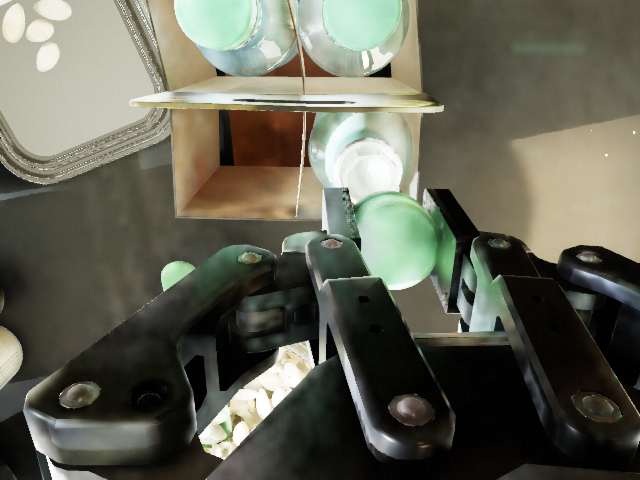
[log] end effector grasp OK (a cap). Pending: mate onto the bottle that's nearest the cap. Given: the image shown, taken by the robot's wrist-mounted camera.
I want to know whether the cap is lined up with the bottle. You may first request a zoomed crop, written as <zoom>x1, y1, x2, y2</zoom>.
<zoom>290, 110, 470, 290</zoom>
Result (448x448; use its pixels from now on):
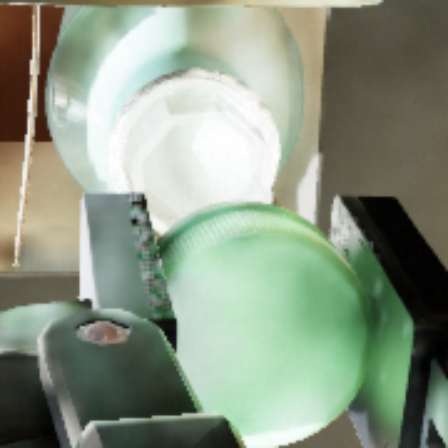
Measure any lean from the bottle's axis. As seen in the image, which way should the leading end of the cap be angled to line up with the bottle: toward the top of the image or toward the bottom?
top
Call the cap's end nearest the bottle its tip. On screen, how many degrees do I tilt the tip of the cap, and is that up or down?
3°, up
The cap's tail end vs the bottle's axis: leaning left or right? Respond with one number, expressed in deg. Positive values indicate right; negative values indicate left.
4
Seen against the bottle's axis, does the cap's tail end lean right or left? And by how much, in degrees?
4 deg right
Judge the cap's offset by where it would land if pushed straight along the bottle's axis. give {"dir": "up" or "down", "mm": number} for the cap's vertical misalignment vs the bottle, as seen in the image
{"dir": "down", "mm": 7.4}
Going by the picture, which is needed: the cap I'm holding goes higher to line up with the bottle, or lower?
higher
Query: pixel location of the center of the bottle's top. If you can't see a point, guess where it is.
[202, 180]
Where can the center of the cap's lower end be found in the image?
[236, 299]
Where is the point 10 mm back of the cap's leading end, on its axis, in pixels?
[250, 322]
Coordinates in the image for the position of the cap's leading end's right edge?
[336, 298]
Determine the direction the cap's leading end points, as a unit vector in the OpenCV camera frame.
[-0.05, -0.28, 0.96]
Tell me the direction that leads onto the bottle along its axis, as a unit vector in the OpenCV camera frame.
[0.01, -0.32, 0.95]
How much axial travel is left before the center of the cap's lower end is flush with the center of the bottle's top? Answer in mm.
Can't tell exactly from nearly end-on: about 16 to 37 mm. A look from the side would help.
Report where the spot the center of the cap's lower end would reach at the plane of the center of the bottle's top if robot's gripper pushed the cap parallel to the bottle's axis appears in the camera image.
[214, 231]
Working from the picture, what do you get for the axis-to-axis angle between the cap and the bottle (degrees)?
5
